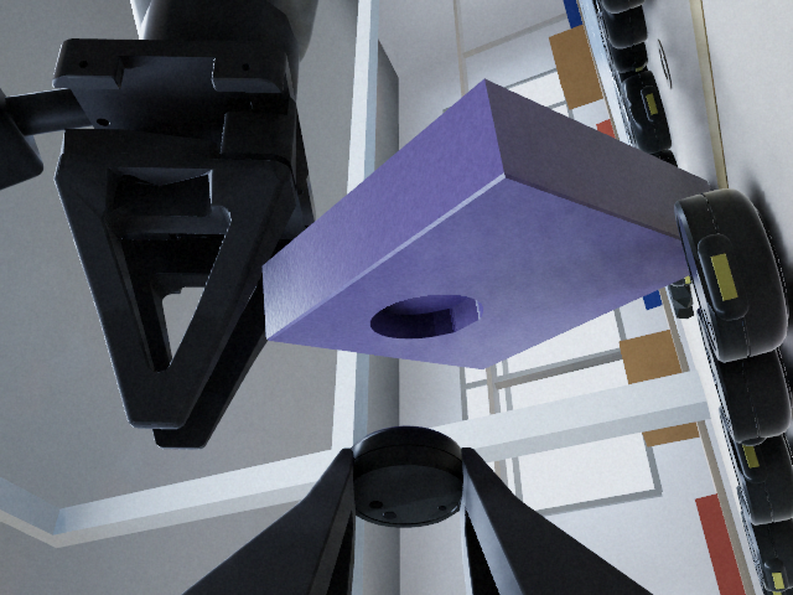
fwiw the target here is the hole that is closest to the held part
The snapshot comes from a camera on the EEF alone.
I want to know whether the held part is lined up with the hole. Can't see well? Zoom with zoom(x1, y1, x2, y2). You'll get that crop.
zoom(190, 225, 560, 595)
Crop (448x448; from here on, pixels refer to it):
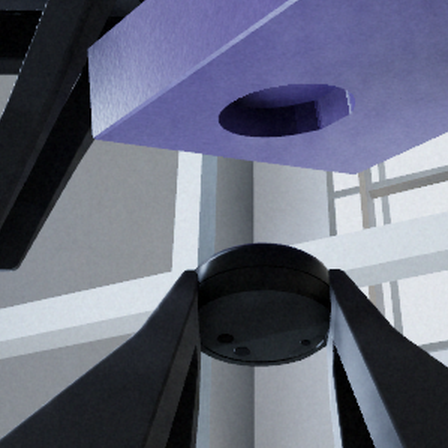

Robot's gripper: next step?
Swing the held part's tail end 4.4 deg right and 21.2 deg farther from the camera, pivoting on its leading end. Move the held part 10 mm right and 7 mm farther from the camera. Then slide it straight in.
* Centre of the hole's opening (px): [287, 112]
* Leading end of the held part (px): [260, 273]
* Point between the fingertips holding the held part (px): [263, 294]
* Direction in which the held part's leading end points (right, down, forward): [-0.01, -0.72, 0.70]
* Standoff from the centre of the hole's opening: 36 mm
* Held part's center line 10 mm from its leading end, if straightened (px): [267, 324]
